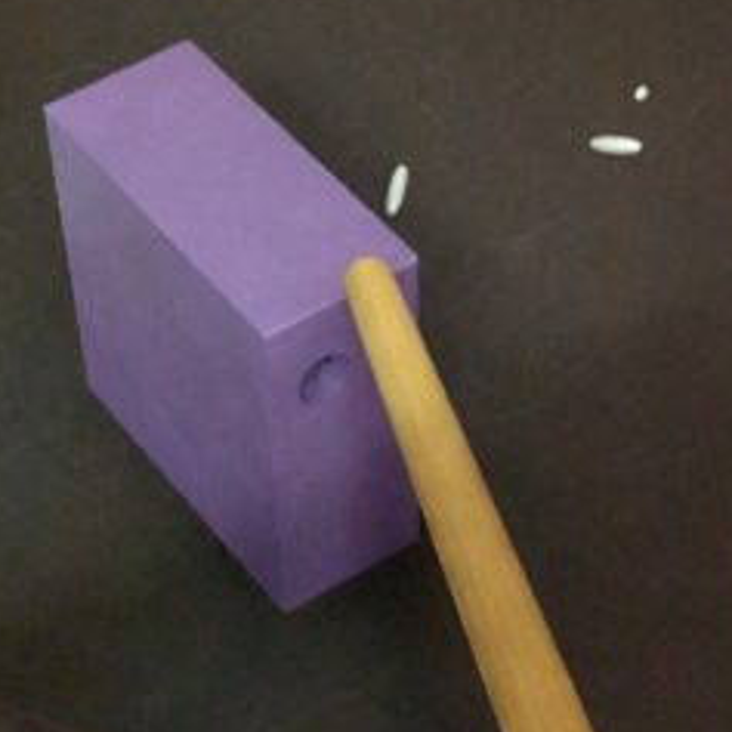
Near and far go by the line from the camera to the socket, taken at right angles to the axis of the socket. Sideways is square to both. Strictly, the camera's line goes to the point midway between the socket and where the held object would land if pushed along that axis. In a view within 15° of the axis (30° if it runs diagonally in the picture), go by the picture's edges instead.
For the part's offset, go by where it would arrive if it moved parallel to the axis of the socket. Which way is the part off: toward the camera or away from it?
Toward the camera, 9.9 mm.
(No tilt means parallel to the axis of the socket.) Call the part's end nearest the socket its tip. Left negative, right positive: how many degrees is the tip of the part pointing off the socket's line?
15°
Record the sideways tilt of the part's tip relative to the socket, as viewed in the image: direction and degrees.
Right, 15°
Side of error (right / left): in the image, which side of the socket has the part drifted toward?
Right
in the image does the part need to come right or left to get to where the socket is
left
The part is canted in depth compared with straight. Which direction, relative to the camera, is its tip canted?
Away from the camera
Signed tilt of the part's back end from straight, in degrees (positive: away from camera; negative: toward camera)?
-19°
